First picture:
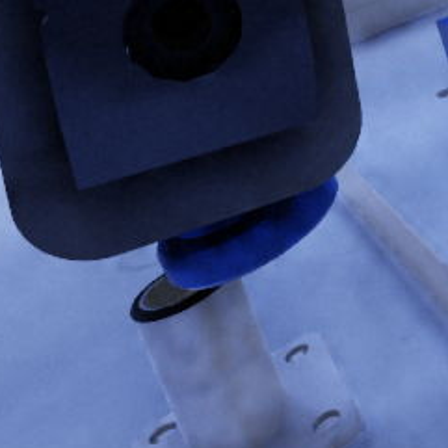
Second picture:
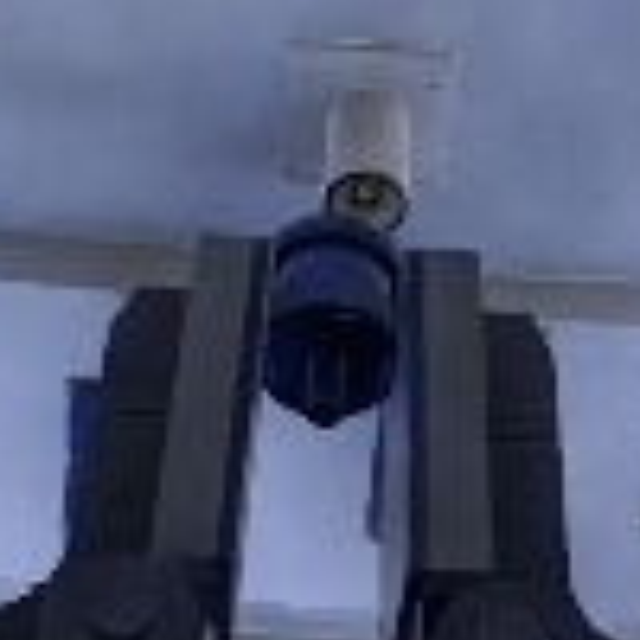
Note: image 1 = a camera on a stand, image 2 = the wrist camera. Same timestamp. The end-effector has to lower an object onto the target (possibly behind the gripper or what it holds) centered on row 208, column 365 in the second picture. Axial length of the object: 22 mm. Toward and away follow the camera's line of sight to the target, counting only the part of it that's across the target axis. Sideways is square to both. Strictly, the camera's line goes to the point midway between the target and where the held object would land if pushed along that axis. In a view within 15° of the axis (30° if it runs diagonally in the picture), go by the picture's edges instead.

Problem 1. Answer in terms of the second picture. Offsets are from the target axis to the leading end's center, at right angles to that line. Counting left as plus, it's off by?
2.8 mm
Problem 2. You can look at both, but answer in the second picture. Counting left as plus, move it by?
-2.8 mm
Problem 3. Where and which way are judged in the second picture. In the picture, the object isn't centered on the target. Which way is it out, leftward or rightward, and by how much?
Leftward, 2.8 mm
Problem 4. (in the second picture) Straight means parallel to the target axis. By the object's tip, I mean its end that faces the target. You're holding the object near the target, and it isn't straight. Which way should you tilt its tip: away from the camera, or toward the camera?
toward
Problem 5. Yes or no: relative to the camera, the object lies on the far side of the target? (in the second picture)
Yes
